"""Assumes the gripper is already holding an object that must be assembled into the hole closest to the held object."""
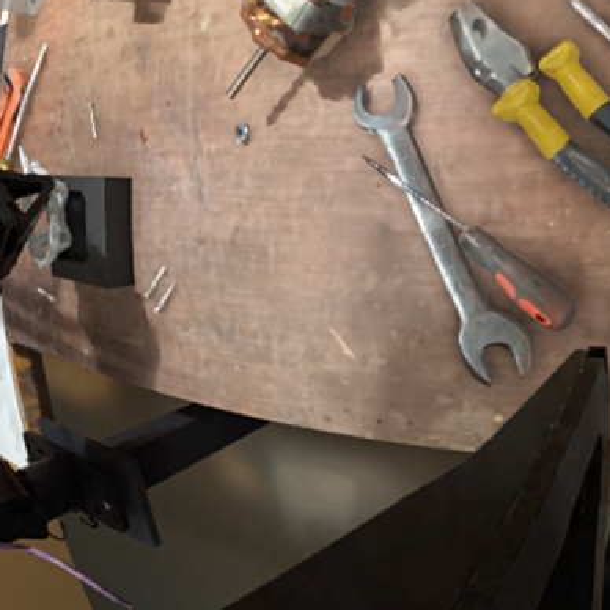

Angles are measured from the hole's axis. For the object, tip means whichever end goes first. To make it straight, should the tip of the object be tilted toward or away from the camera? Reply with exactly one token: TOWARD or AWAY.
AWAY

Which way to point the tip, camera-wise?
Away from the camera.

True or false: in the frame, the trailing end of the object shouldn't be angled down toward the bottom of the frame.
True

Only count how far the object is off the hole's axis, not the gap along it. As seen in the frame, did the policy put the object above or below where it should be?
Above

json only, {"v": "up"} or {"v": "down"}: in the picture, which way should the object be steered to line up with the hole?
{"v": "down"}

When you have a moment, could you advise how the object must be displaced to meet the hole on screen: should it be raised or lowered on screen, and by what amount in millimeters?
Lowered, 12 mm
